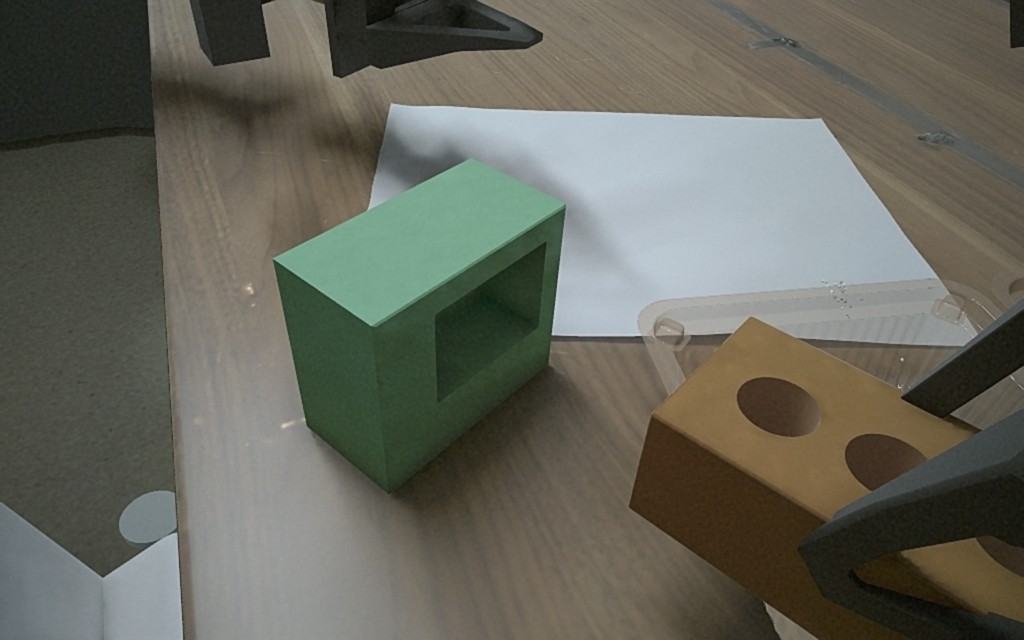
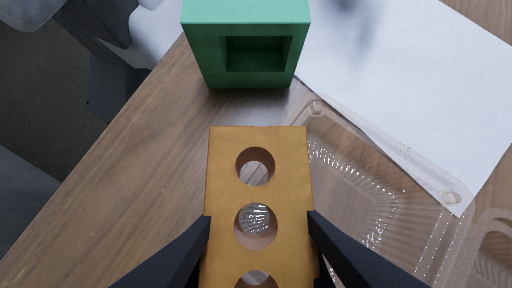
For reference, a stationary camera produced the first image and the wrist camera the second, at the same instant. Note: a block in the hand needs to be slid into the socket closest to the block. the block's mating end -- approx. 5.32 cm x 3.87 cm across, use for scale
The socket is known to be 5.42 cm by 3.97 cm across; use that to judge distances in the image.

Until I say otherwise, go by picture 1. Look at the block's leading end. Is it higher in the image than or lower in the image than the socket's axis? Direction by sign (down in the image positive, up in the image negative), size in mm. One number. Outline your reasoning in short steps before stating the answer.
Leading end at (689, 409), socket at (492, 321)
Gap along the axis ≈ 74.5 mm
Pushed straight in, it lands at (492, 293)
Its miss has a component of 24.1 px up in the image
Scale that way ≈ 2.99 px/mm
Offset = 24.1 / 2.99 = 8.1 mm
So: -8.1
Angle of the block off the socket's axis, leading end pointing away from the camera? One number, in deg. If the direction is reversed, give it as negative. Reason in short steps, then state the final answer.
If it were straight, the block would be seen about 77° from end-on
It's seen about 76° from end-on
Its tail end leans 77 - 76 = 1° closer to the camera, so its leading end points farther from the camera
So: 1
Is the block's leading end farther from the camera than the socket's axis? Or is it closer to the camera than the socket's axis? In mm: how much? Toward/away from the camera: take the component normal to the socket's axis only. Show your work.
Picture 1: leading end at (689, 409), socket at (492, 321)
Picture 2: leading end at (256, 136), socket at (255, 56)
Let g be the gap along the axis, d the offset away from picture 1's camera, and s the offset downward in picture 1
s ≈ -8.1 mm
In picture 1 it looks 60.3 mm out along the axis: 0.87 g + 0.49 d + 0.01 s = 60.3
In picture 2 it looks -0.2 mm across the axis (right is positive): 0.65 d - 0.76 s = -0.2
Solving: g = 74.9 mm, d = -9.8 mm
So: 9.8 mm closer
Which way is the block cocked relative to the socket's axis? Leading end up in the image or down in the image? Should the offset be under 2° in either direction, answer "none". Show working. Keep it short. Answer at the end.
Leading end at (689, 409)
50 mm back along its center line: (862, 511)
If it were straight, that would be at (862, 511)
The difference has a component of 0.3 px up in the image
At about 4.0 px/mm, that's 0.3 / 4.0 = 0.1 mm
Its tail end leans asin(0.1 / 50) = 0° that way
So: none
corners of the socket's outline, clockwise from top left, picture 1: (434, 315), (546, 241), (538, 326), (437, 404)
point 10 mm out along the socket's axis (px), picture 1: (514, 335)
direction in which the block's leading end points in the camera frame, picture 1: [-0.75, -0.45, 0.48]
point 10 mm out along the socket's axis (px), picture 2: (255, 66)
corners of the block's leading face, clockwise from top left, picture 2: (209, 125), (306, 125), (291, 145), (220, 145)
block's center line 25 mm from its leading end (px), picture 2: (257, 175)
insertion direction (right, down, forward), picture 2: [-0.02, -0.96, 0.28]
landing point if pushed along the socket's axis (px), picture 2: (255, 43)
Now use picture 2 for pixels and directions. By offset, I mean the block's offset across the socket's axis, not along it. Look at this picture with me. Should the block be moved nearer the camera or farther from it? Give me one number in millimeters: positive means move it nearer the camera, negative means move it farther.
-12.6 mm
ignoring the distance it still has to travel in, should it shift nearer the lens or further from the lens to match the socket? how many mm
further from the lens, 12.6 mm
